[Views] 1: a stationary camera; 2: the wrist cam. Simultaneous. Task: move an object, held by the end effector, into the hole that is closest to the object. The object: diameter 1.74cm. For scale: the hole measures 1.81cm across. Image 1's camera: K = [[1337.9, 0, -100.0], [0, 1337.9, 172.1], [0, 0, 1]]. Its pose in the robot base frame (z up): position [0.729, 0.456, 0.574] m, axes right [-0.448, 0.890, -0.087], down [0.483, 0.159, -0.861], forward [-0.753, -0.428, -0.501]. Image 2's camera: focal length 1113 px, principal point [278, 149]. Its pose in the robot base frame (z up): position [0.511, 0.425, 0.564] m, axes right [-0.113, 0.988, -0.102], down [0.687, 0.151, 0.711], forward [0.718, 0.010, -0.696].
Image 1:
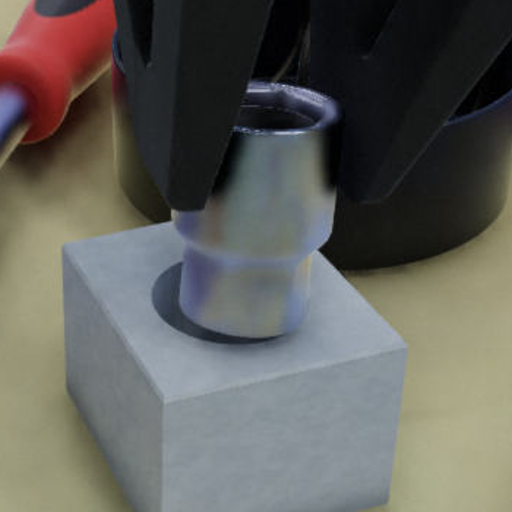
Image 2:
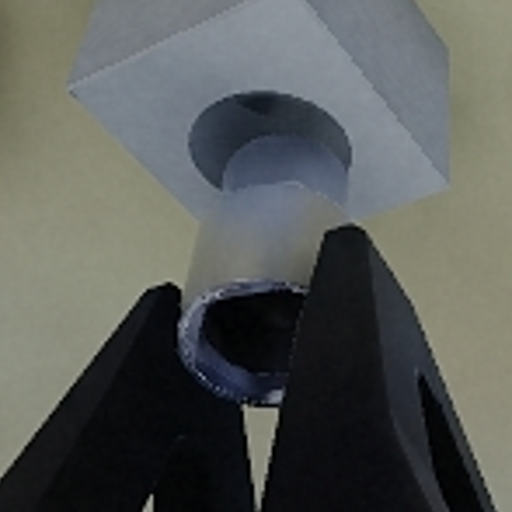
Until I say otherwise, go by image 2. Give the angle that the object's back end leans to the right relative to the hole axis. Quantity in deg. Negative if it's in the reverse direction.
0
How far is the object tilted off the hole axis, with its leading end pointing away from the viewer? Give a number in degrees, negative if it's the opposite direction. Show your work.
If it were straight, the object would be seen about 48° from end-on
It's seen about 38° from end-on
Its back end leans 48 - 38 = 10° toward the viewer, so its leading end points away from the viewer
Answer: 10
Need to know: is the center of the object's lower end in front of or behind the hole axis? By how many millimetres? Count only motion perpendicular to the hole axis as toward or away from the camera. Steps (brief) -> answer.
Image 2: leading end at [286, 185], hole at [269, 152]
Image 1: leading end at [242, 308], hole at [229, 297]
Let g be the gap along the axis, d the offset away from image 2's camera, and s the offset to the right in image 2
s ≈ 2.3 mm
In image 2 it looks 3.4 mm out along the axis: 0.72 g + 0.69 d - 0.01 s = 3.4
In image 1 it looks -1.2 mm out along the axis: 0.81 g - 0.57 d - 0.12 s = -1.2
Solving: g = 1.4 mm, d = 3.5 mm
Answer: 3.5 mm behind
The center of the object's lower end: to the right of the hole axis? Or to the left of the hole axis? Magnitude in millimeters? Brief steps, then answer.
Leading end at [286, 185], hole at [269, 152]
Gap along the axis ≈ 1.4 mm
Pushed straight in, it lands at [287, 176]
Its miss has a component of 21.0 px to the right
Scale that way ≈ 8.98 px/mm
Offset = 21.0 / 8.98 = 2.3 mm
Answer: 2.3 mm right
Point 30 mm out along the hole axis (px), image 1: [239, 68]
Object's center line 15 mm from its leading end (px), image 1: [253, 188]
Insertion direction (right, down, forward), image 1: [0.09, 0.86, 0.50]
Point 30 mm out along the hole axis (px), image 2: [234, 385]
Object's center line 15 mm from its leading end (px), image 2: [275, 277]
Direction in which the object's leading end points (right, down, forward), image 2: [0.08, -0.59, 0.80]
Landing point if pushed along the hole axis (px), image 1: [241, 318]
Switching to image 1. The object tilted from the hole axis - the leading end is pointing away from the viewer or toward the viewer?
Toward
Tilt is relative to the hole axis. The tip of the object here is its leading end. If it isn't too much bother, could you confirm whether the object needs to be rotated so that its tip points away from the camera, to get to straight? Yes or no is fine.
Yes
